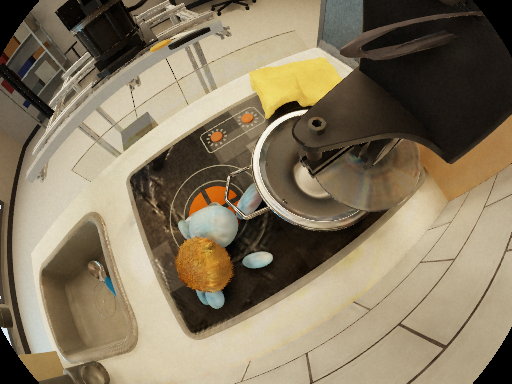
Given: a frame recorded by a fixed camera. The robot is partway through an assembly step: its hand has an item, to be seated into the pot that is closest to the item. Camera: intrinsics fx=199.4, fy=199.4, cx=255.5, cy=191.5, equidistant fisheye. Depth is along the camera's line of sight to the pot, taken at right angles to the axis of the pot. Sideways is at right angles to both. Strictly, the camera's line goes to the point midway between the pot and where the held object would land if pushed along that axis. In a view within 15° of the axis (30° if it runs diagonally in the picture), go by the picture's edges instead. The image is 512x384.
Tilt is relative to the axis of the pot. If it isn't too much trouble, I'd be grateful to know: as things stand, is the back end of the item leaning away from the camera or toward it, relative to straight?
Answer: Toward
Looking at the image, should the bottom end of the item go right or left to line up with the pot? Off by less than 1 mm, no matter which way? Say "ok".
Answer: left
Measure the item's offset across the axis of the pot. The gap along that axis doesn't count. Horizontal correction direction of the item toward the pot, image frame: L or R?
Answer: L
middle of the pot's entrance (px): (321, 159)
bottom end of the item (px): (367, 149)
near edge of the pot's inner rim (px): (292, 211)
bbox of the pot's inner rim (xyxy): [261, 114, 376, 219]
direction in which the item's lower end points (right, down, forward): [0.28, 0.24, 0.93]
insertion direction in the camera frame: [0.15, 0.34, 0.93]
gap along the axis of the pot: 18.3 mm
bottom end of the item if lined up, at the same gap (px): (325, 146)
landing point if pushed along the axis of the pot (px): (359, 162)
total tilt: 10°
